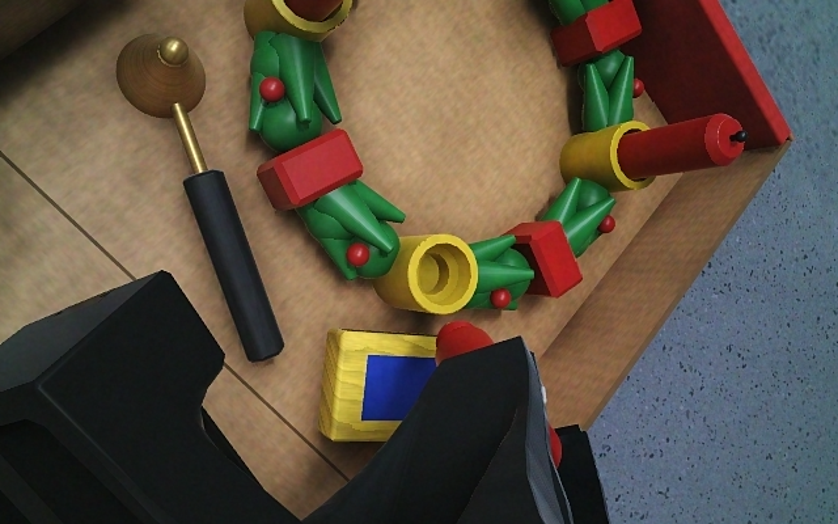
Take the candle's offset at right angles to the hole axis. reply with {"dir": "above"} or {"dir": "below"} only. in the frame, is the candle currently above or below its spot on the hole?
{"dir": "below"}
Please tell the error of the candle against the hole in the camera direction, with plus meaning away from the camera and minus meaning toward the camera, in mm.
-1.5 mm
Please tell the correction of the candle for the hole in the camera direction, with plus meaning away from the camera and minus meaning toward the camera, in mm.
+1.5 mm
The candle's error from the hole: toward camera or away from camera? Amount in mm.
Toward camera, 1.5 mm.
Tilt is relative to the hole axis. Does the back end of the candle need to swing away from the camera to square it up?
Yes
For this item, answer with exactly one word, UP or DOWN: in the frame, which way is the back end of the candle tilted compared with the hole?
DOWN
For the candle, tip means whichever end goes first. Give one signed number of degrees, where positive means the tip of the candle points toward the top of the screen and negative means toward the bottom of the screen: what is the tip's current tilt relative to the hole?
19
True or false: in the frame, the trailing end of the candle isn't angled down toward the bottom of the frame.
False
